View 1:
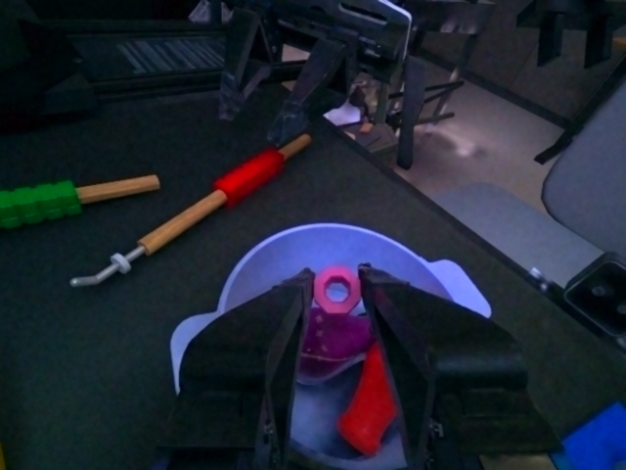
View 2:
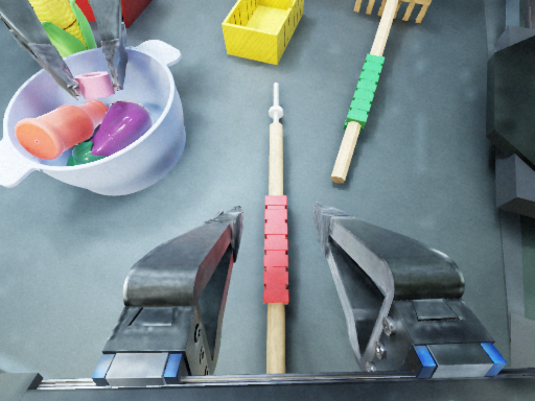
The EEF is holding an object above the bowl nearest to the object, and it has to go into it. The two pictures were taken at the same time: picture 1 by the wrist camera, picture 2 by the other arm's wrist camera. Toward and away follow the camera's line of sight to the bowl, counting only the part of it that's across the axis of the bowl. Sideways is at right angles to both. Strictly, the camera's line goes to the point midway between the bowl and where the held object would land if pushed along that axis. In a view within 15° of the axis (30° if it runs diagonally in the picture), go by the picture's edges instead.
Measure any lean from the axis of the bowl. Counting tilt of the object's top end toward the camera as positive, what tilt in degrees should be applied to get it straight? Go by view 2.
23°
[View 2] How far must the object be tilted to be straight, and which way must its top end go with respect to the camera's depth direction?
23 degrees, top end toward the camera
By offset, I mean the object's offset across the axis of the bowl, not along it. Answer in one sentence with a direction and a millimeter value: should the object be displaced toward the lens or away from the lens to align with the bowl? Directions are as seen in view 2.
It should be displaced 7.4 mm away from the lens.
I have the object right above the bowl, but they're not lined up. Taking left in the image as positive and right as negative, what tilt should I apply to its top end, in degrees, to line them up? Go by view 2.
18°
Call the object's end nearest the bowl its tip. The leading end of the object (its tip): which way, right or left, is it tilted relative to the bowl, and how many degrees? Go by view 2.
Left, 18°
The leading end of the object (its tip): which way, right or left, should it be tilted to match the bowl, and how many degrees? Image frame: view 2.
Right, 18°
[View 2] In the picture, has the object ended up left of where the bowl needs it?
No
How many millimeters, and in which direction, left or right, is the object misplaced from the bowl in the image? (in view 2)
6.8 mm, right
